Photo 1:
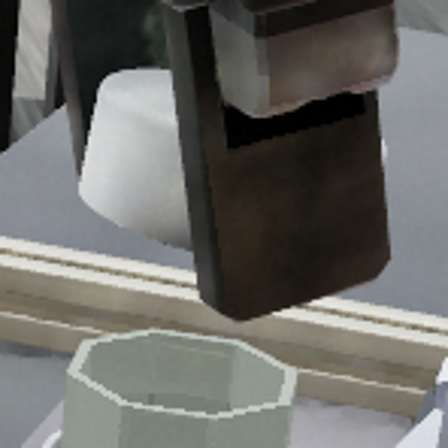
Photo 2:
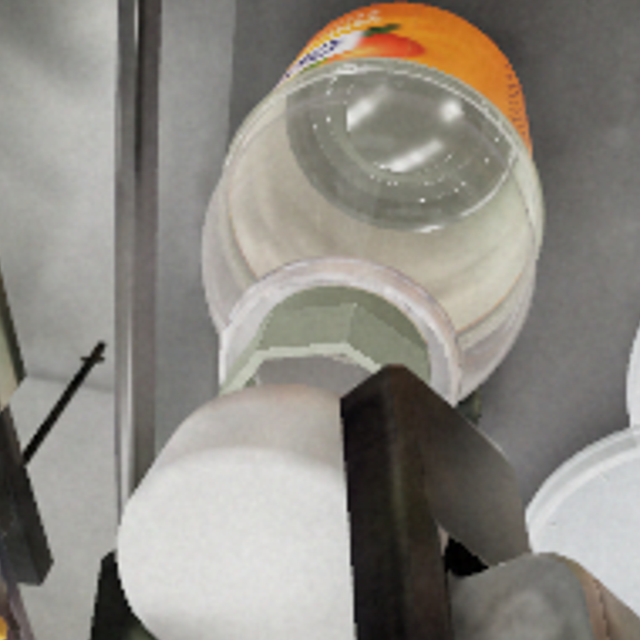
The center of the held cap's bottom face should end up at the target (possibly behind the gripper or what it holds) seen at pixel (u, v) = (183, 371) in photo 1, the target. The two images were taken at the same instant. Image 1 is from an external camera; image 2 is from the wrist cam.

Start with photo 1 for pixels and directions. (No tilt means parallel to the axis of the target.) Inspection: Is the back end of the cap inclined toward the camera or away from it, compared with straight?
The back end is inclined 3.9° away from the camera.
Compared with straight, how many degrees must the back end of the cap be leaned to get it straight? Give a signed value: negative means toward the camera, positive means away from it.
-3.9°
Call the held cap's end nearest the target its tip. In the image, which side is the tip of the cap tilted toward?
Left
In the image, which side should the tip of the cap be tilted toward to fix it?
Right
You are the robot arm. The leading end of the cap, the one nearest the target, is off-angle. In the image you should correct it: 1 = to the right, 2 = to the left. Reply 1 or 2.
1
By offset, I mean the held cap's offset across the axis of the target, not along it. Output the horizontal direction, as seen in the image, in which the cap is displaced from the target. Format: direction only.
right
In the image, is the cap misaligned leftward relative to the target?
No
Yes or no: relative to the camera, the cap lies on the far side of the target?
No
